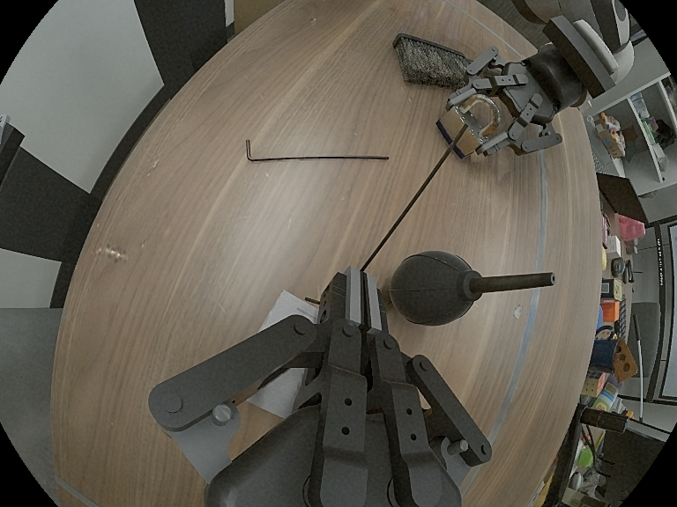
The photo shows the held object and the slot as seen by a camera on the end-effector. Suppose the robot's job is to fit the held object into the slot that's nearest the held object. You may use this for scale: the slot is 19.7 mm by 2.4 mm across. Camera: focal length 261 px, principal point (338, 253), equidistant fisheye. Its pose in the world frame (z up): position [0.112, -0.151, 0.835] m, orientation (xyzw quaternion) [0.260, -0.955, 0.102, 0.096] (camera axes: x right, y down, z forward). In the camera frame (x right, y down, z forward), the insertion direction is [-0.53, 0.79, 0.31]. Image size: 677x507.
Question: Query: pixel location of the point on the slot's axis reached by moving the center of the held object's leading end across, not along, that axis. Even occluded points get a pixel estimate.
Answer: (318, 306)

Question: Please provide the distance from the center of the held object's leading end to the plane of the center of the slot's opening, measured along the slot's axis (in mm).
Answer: 8.0 mm

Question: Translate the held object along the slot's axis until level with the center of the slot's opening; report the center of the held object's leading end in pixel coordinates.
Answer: (312, 314)

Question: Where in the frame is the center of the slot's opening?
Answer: (311, 316)

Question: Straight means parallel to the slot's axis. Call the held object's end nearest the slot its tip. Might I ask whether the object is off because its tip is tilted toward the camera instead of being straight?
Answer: No

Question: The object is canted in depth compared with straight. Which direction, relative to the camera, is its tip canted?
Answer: Away from the camera

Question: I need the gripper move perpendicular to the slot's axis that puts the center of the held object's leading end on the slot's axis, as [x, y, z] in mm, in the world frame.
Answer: [0.1, 1.3, 2.0]

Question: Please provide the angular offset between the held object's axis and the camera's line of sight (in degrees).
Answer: 47°

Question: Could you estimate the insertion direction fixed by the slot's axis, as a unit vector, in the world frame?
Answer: [0.00, 0.84, -0.54]

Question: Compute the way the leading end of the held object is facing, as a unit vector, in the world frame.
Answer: [-0.04, 0.70, -0.72]

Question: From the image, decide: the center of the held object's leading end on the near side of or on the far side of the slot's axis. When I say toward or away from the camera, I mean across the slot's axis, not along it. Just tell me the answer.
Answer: Far side

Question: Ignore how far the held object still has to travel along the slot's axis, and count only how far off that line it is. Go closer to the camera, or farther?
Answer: Closer.

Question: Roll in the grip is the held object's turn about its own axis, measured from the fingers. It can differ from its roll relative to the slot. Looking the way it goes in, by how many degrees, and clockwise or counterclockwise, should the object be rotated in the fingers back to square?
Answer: It should be rotated 8° clockwise back to square.

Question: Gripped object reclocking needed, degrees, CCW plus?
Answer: -8°

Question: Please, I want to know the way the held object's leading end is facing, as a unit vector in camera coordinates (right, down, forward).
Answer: [-0.47, 0.71, 0.52]

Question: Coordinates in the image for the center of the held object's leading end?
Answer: (319, 304)

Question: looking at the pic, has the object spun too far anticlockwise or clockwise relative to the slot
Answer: anticlockwise

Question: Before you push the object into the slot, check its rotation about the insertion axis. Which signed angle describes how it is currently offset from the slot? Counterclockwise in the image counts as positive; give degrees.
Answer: +16°
